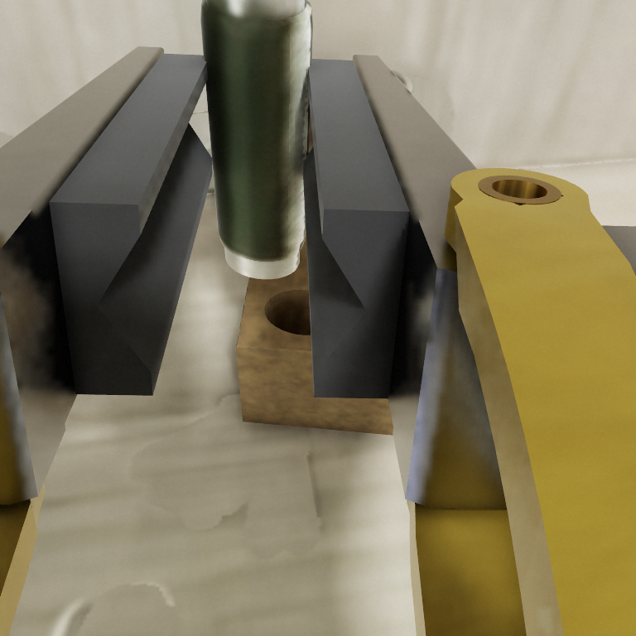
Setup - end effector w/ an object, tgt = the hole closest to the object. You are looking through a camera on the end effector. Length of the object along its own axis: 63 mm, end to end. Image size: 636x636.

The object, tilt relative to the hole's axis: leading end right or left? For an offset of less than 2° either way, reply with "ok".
ok
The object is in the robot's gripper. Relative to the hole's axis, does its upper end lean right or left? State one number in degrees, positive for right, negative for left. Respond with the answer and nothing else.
0
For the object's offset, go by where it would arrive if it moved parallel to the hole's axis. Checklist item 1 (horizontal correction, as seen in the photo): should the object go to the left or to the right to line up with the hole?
Right
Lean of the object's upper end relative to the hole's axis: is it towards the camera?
no
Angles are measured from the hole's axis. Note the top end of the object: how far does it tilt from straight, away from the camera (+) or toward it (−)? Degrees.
2°
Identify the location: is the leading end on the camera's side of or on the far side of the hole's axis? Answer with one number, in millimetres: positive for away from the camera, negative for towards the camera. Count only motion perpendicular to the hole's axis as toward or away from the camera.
-6.4
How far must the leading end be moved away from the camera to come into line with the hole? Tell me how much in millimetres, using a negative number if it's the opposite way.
+6.4
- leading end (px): (262, 258)
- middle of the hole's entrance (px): (302, 311)
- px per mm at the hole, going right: 4.2
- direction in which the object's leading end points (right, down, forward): [-0.04, 0.64, 0.76]
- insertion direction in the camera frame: [-0.03, 0.61, 0.79]
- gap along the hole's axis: 25.7 mm
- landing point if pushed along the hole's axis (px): (265, 333)
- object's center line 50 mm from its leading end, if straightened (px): (254, 36)
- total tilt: 2°
